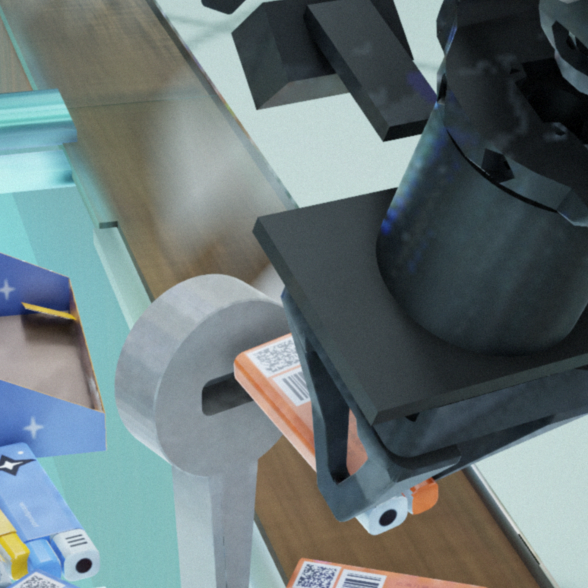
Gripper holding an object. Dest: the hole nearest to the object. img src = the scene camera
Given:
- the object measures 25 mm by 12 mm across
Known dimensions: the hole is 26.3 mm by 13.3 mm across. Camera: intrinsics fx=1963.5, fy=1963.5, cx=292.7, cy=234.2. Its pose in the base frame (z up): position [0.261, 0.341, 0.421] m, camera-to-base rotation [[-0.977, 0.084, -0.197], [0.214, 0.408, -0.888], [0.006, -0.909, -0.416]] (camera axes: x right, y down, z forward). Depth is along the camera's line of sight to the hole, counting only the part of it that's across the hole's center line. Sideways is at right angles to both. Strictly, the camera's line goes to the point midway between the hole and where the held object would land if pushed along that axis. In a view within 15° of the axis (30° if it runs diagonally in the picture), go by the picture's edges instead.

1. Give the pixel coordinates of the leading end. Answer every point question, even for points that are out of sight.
[267, 355]
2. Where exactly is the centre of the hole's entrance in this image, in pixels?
[234, 389]
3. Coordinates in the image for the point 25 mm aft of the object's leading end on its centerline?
[306, 399]
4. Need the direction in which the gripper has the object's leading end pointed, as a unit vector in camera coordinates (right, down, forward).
[-0.50, -0.50, 0.70]
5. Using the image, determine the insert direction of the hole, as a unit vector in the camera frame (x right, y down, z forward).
[-0.61, -0.33, 0.72]
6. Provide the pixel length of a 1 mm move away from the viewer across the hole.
2.2
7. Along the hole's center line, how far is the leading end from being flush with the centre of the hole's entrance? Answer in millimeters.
13.7 mm
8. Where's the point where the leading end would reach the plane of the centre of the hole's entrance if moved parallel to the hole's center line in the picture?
[242, 339]
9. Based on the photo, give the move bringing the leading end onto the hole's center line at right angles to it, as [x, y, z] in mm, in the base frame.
[2.9, 1.4, -17.5]
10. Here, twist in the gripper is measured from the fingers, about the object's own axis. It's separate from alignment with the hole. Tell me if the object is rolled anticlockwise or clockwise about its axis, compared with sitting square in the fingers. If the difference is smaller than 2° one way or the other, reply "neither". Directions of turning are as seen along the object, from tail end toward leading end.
anticlockwise
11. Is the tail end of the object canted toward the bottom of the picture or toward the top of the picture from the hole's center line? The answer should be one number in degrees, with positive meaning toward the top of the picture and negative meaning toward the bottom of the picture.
-11
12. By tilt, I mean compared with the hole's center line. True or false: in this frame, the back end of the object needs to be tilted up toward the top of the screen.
True
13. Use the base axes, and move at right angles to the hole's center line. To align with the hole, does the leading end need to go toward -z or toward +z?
-z
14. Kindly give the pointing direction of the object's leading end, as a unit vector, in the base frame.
[0.31, -0.94, 0.16]
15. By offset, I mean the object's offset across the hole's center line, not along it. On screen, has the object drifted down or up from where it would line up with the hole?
Up
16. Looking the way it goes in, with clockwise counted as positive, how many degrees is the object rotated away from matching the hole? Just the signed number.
-9
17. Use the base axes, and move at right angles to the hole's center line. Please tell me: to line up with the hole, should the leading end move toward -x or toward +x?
+x
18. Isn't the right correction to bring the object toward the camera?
No
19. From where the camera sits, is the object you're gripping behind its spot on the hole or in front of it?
In front
